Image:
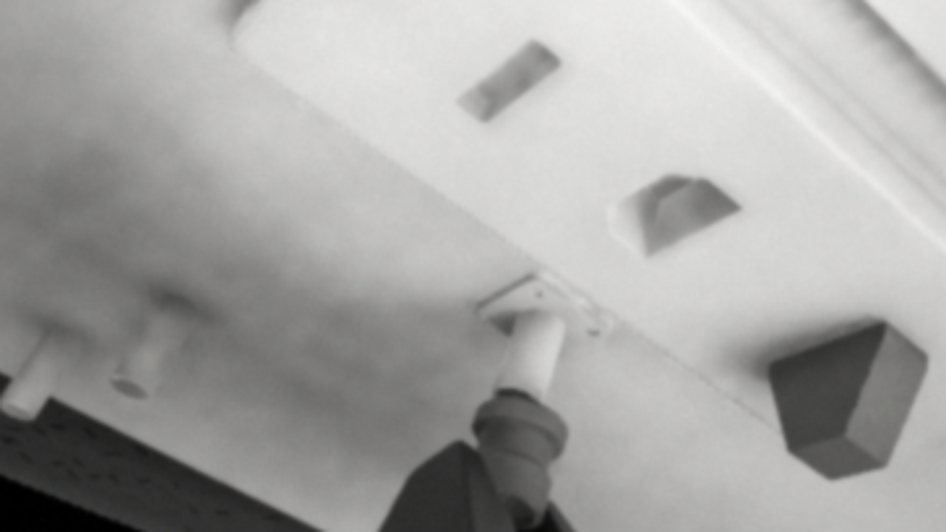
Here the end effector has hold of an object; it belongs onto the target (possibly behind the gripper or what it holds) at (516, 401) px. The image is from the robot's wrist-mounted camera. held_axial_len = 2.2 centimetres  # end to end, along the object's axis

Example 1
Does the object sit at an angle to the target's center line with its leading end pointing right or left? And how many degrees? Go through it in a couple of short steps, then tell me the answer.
Leading end at (523, 421)
10 mm back along its center line: (506, 479)
If it were straight, that would be at (504, 479)
The difference has a component of 1.5 px right
At about 6.73 px/mm, that's 1.5 / 6.73 = 0.2 mm
Its back end leans asin(0.2 / 10) = 1° that way, so its leading end points left
Answer: left, 1°
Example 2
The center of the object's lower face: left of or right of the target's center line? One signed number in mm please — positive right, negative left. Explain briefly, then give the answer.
Leading end at (523, 421), target at (516, 401)
Gap along the axis ≈ 4.0 mm
Pushed straight on, it lands at (530, 399)
Its miss has a component of 12.4 px right
Scale that way ≈ 6.34 px/mm
Offset = 12.4 / 6.34 = 2.0 mm
Answer: 2.0
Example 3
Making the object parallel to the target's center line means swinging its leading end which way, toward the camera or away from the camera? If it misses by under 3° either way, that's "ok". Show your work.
If it were straight, the object would be seen about 63° from end-on
It's seen about 62° from end-on
Its back end leans 63 - 62 = 1° toward the camera, so its leading end points away from the camera
Answer: ok
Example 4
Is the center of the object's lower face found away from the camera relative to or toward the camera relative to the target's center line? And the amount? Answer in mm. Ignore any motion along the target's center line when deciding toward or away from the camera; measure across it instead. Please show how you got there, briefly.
Leading end at (523, 421), target at (516, 401)
Gap along the axis ≈ 4.0 mm
Pushed straight on, it lands at (530, 399)
Its miss has a component of 5.7 px toward the camera
Scale that way ≈ 2.99 px/mm
Offset = 5.7 / 2.99 = 1.9 mm
Answer: toward, 1.9 mm
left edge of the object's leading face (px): (477, 408)
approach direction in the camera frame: [0.21, -0.76, 0.62]
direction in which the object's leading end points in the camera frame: [0.18, -0.75, 0.63]
